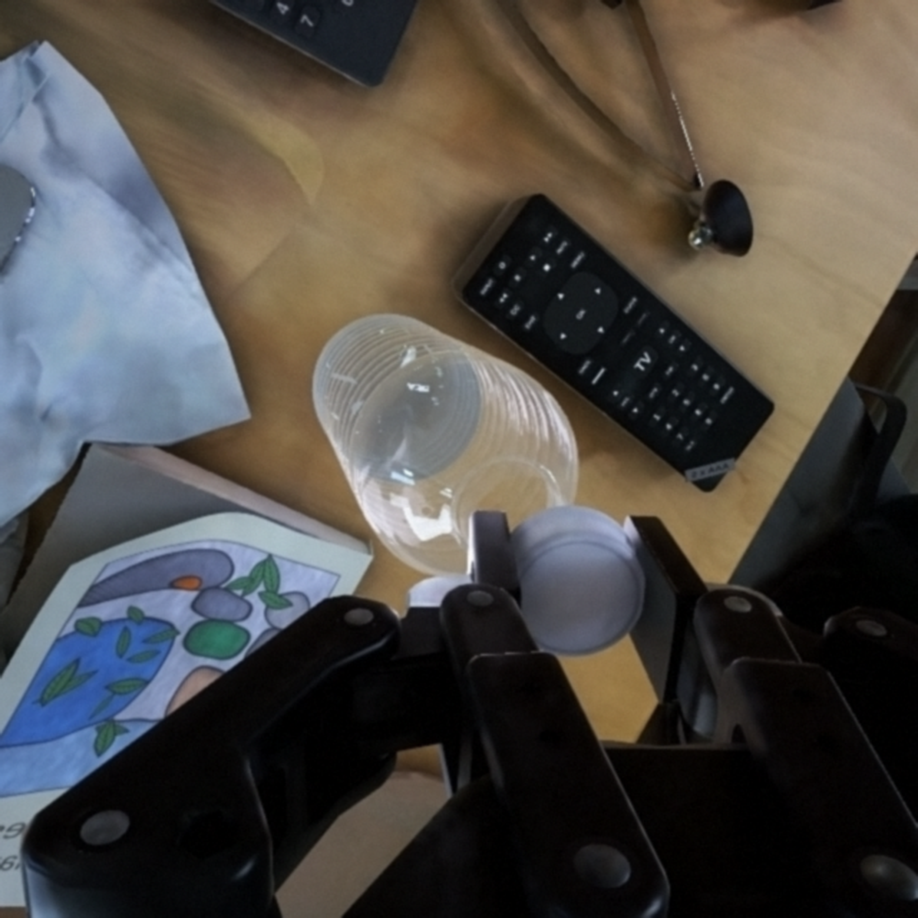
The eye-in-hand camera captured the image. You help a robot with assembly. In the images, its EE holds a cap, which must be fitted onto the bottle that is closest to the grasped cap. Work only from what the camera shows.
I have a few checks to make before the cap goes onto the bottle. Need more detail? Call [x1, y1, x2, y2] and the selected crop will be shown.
[360, 390, 680, 710]
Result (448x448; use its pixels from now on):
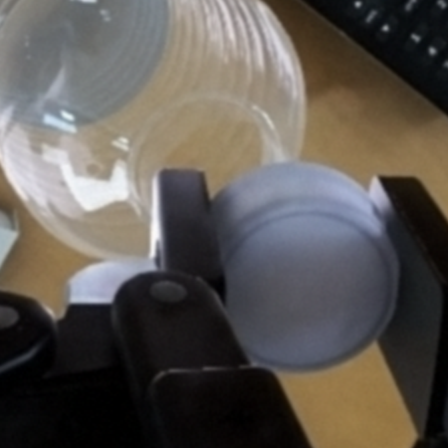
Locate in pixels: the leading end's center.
[288, 251]
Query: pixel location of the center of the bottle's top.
[207, 171]
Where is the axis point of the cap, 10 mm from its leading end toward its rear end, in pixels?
[299, 284]
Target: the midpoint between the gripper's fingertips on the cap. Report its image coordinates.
[279, 228]
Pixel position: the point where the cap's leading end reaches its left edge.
[190, 251]
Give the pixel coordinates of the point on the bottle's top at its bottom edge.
[206, 248]
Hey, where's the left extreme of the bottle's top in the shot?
[127, 178]
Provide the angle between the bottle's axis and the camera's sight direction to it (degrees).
26°
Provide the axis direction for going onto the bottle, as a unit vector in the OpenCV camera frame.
[-0.25, -0.25, 0.93]
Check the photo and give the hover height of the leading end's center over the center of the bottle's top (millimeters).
30.0 mm
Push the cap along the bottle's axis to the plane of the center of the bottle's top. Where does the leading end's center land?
[221, 184]
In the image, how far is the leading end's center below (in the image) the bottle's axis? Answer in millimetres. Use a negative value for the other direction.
2.5
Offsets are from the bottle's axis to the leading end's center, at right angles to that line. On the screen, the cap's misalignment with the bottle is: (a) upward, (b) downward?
(b) downward
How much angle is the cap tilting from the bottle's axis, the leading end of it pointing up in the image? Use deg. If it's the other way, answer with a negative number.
4
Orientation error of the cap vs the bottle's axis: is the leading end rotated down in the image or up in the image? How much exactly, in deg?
Up, 4°
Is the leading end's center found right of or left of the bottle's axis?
Right
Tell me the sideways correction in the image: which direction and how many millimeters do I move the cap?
Left, 2.5 mm
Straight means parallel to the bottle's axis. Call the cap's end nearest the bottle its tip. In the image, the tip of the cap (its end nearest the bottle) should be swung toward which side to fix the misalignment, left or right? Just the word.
left
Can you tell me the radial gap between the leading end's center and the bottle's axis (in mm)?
3.6 mm
